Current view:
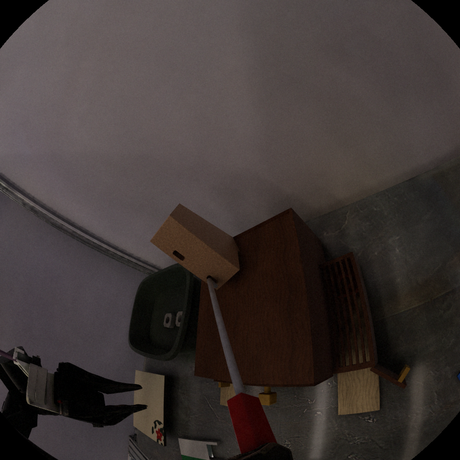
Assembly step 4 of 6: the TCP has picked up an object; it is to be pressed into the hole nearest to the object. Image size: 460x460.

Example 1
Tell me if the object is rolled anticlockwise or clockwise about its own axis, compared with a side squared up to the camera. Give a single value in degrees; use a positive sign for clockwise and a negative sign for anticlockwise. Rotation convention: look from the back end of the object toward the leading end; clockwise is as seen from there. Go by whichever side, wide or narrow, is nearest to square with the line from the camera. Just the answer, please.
-33
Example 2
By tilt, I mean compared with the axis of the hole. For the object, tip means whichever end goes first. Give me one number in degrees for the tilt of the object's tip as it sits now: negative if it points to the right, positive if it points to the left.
+9°
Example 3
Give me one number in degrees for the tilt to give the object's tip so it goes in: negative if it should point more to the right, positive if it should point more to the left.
-9°
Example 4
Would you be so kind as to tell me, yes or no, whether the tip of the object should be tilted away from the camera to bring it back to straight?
No
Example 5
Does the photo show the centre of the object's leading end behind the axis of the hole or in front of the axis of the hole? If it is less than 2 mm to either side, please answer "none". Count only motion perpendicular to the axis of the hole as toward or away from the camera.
none
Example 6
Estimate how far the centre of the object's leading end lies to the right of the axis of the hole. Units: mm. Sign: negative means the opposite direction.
-0.1
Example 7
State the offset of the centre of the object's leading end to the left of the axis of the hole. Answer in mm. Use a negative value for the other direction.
0.1
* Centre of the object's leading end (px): (212, 282)
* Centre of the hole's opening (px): (212, 279)
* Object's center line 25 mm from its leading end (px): (214, 291)
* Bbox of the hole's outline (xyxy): [206, 275, 218, 284]
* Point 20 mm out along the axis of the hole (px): (211, 289)
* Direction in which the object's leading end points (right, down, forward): [-0.20, -0.22, 0.96]
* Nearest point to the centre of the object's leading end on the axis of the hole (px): (212, 282)
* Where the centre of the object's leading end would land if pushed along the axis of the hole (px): (212, 279)
